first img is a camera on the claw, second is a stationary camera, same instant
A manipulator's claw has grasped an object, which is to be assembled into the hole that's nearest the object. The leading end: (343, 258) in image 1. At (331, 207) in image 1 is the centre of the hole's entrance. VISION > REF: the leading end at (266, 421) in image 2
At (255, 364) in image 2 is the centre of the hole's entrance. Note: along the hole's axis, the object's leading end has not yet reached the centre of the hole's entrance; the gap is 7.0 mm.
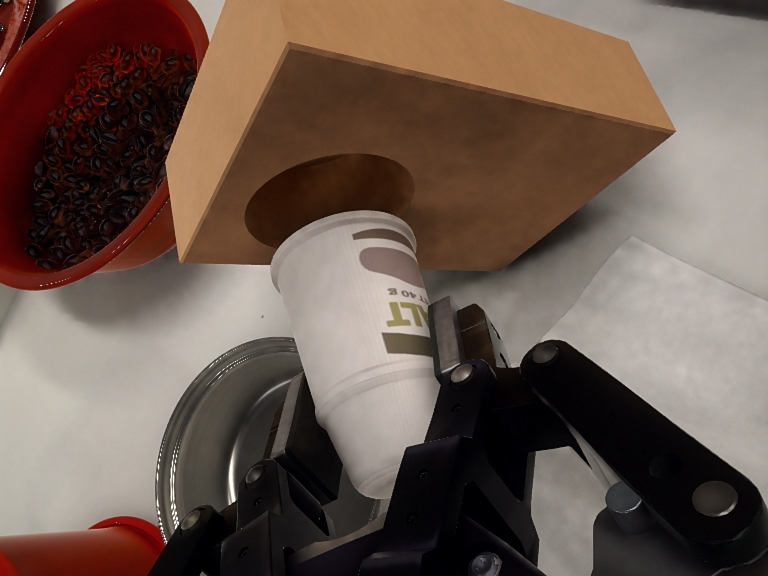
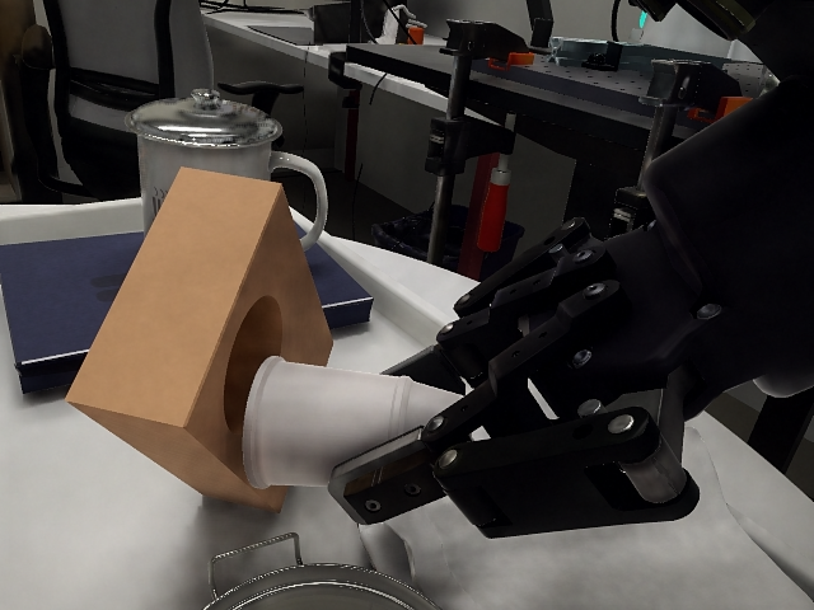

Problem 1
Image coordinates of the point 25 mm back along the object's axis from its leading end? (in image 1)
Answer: (364, 326)
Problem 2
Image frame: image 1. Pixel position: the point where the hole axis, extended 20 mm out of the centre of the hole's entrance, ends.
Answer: (347, 268)
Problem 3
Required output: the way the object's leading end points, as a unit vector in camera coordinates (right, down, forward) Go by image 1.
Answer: [-0.27, -0.82, 0.50]
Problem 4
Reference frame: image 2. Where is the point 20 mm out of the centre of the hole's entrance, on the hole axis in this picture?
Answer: (310, 376)
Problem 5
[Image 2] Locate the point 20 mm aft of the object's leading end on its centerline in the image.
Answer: (321, 425)
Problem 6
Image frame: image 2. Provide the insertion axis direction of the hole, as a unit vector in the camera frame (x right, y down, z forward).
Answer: [-0.97, -0.18, 0.14]
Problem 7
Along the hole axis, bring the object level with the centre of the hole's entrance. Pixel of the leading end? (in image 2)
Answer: (247, 416)
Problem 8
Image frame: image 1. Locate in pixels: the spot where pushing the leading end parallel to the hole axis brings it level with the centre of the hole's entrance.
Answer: (338, 238)
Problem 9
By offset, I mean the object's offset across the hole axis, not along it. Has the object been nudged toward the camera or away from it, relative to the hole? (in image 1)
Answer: Away from it
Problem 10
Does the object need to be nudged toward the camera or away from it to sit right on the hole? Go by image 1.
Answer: Toward it
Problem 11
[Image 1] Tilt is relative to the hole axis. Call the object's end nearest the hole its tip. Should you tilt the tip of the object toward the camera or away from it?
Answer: toward
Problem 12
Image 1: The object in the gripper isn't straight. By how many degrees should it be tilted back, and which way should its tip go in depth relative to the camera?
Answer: 7°, tip toward the camera
